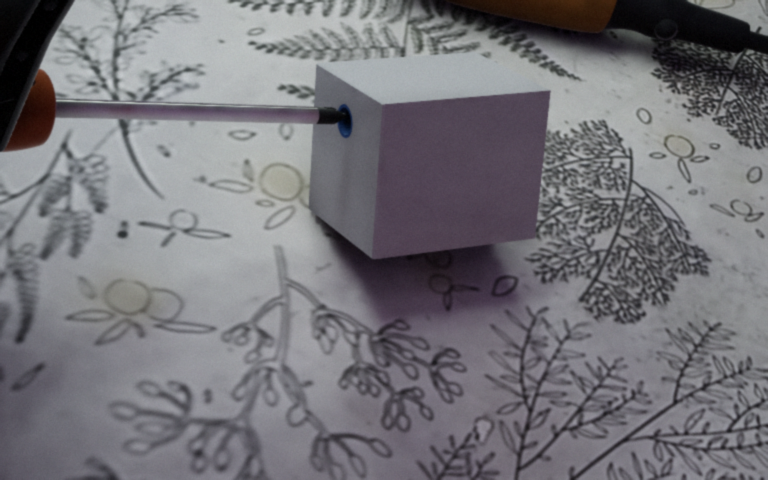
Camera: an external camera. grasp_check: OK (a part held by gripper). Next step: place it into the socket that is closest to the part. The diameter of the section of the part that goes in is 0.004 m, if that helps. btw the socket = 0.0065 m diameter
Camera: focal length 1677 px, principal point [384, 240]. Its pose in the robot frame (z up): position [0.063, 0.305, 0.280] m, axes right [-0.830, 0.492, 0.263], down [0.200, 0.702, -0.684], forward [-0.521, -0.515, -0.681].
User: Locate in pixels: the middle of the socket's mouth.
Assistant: [344, 121]

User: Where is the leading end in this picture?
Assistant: [344, 116]

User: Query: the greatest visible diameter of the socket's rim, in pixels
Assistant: 28 px

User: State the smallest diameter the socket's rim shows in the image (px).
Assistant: 12 px

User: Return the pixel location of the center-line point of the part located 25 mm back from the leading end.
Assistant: [246, 113]

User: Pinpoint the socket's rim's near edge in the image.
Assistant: [350, 120]

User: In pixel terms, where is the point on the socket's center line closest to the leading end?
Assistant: [335, 121]

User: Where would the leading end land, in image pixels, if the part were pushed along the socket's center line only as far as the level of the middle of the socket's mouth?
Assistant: [353, 115]

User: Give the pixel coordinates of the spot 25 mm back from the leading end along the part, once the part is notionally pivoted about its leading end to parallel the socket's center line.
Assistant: [243, 124]

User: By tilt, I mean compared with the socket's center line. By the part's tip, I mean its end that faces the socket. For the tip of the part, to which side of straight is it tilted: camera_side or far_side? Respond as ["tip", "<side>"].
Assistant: ["tip", "far_side"]

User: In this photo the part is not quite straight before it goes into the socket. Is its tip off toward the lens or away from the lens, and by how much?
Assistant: Away from the lens, 4.6°

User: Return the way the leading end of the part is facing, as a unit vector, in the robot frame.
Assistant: [-0.98, 0.14, -0.12]

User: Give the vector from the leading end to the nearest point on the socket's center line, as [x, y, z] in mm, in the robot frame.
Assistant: [-0.3, -2.6, -4.2]

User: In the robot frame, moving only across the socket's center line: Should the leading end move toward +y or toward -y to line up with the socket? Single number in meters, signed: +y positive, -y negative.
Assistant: -0.0026

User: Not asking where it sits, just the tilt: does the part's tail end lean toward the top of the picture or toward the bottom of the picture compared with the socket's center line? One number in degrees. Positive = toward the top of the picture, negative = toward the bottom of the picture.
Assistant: 5.6

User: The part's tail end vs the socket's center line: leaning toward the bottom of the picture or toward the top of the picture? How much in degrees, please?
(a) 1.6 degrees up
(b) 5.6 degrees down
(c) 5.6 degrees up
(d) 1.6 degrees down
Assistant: c

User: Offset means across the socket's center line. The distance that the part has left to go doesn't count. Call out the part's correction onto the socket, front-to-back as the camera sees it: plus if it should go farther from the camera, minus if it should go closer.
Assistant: +4.8 mm

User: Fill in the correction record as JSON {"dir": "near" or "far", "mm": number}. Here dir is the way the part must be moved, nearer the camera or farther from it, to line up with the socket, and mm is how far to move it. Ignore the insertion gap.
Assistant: {"dir": "far", "mm": 4.8}

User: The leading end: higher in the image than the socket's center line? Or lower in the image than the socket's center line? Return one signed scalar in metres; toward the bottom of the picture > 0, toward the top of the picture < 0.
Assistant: -0.0011

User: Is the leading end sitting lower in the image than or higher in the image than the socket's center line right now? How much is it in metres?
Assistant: Higher, 0.0011 m
